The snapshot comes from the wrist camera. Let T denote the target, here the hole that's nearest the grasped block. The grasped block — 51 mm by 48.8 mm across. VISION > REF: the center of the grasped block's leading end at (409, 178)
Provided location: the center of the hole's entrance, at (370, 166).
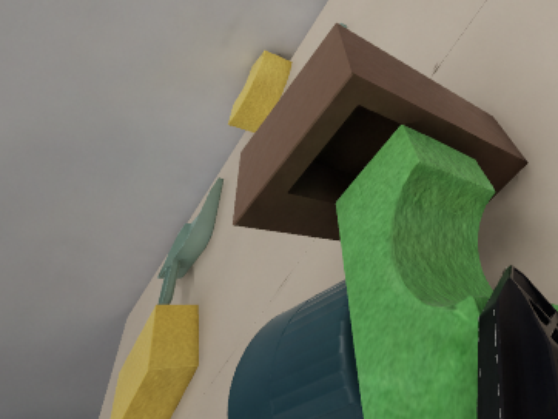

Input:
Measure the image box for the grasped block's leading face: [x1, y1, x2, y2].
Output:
[335, 122, 475, 221]
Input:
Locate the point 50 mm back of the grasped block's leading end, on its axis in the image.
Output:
(443, 274)
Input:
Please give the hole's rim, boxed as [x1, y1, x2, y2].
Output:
[286, 104, 444, 213]
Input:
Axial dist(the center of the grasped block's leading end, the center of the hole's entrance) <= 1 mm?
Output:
No
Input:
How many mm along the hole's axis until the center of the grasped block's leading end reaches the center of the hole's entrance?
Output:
3.8 mm
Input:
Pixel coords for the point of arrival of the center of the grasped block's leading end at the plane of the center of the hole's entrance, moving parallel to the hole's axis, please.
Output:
(407, 172)
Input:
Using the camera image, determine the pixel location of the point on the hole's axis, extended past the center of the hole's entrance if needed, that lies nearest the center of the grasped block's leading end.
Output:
(372, 172)
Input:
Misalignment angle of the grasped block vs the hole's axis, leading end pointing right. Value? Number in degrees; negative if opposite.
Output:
0.9
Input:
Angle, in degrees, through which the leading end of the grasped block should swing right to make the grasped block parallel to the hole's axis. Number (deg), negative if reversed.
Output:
-0.9
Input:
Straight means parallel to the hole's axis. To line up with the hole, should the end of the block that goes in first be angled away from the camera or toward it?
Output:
toward
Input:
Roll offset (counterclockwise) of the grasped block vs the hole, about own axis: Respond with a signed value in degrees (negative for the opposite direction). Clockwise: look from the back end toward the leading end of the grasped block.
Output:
0.3
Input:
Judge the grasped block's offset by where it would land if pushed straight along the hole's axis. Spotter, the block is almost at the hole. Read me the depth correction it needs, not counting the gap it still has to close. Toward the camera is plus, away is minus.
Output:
+12.8 mm
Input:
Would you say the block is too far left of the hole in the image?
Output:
No
